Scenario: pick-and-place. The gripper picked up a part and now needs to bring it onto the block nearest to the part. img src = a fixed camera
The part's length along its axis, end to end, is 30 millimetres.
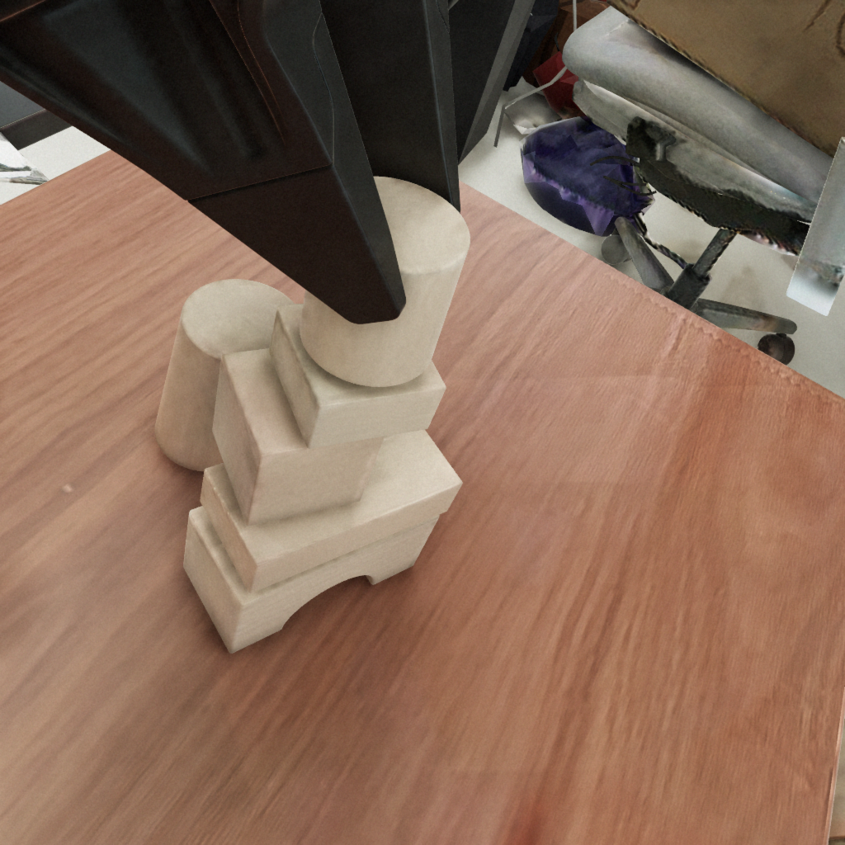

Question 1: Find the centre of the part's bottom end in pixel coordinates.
(367, 337)
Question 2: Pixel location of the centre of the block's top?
(361, 345)
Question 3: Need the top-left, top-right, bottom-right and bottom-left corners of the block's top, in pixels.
(276, 303), (398, 294), (448, 387), (319, 406)
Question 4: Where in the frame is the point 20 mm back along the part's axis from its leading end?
(385, 264)
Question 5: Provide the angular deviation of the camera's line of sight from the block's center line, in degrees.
46.4
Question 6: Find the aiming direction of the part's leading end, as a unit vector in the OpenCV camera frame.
[-0.23, 0.64, 0.73]
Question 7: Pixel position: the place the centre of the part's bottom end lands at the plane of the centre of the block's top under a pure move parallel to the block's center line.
(364, 345)
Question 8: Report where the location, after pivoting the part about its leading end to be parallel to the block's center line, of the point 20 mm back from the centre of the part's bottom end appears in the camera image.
(390, 266)
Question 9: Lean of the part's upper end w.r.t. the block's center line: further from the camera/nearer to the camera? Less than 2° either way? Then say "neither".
neither
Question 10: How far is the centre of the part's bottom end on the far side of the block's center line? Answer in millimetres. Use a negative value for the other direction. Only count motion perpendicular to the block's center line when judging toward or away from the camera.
0.3
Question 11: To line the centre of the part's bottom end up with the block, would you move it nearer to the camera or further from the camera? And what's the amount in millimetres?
0.3 mm nearer
